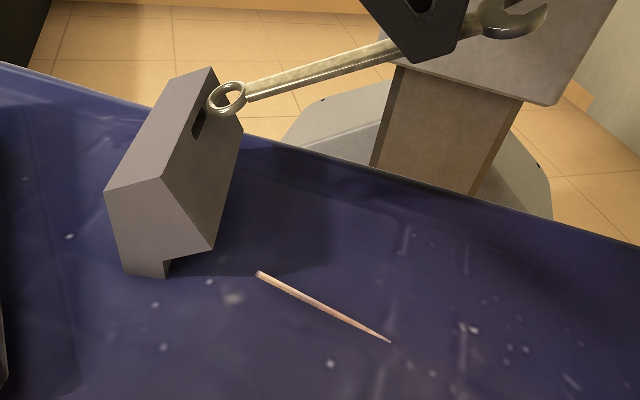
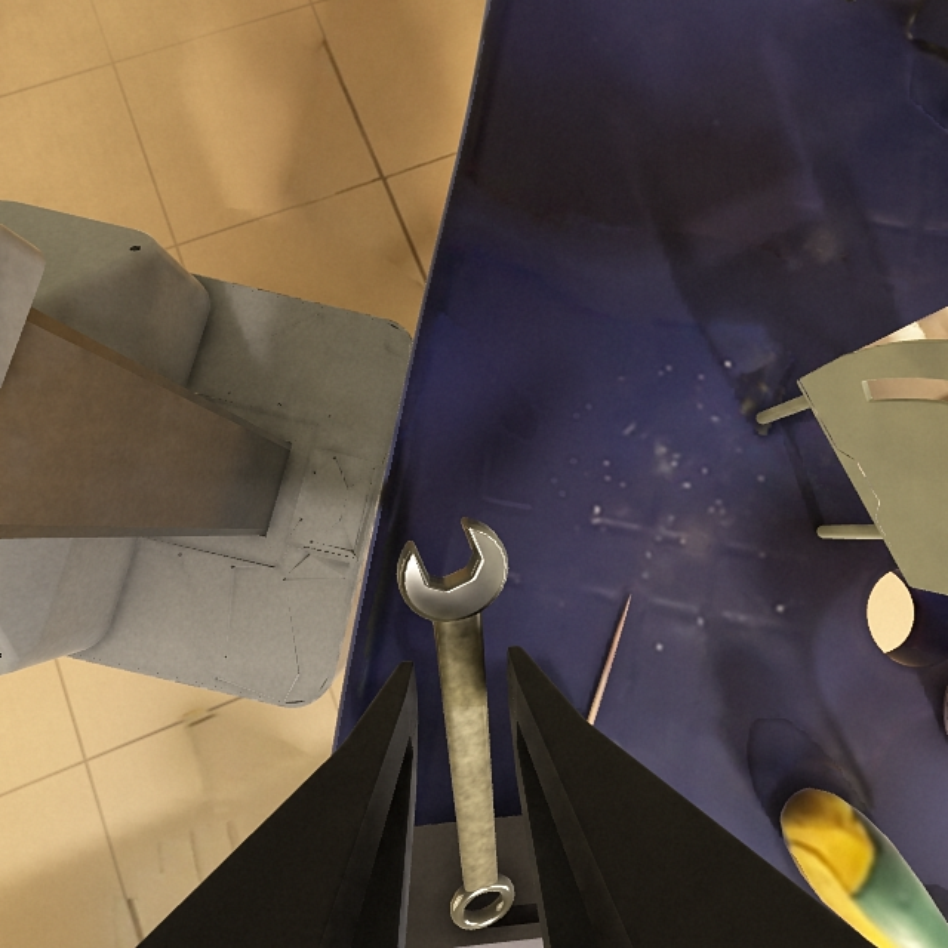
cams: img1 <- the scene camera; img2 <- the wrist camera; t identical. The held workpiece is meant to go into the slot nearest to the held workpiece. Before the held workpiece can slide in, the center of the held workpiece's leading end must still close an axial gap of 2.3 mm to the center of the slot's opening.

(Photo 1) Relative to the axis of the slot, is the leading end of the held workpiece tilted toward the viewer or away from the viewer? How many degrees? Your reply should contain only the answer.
Away, 1°

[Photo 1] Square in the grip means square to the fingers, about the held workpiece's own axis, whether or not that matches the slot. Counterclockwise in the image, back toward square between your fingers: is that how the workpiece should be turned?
No

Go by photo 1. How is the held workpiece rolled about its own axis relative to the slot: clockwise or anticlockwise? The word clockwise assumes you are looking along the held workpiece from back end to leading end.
Anticlockwise

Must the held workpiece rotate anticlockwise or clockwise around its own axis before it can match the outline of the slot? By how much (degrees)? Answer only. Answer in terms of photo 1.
Clockwise, 13°

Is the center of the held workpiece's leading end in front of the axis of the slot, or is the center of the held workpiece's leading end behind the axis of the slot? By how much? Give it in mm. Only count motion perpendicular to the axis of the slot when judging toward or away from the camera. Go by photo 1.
Behind, 7.3 mm

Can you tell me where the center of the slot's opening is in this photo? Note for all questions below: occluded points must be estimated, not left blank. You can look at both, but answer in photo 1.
[199, 123]

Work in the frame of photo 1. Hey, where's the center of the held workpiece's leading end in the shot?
[206, 105]

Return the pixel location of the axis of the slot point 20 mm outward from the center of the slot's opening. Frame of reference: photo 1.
[247, 108]

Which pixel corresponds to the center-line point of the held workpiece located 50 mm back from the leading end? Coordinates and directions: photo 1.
[328, 67]

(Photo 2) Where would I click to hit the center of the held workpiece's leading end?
[484, 921]

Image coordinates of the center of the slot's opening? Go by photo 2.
[515, 915]

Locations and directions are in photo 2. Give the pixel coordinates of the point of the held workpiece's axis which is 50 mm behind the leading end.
[473, 795]

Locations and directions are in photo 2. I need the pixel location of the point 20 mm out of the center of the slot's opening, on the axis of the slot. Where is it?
[512, 868]

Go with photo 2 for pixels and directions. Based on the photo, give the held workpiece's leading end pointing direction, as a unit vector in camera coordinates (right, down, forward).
[0.06, 0.94, 0.34]

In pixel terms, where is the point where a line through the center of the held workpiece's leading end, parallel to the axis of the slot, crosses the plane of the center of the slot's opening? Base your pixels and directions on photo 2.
[485, 926]

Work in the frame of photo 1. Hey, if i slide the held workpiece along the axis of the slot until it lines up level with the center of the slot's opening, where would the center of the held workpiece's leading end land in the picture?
[201, 106]

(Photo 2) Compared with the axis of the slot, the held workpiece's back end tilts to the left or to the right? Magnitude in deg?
Right, 1°
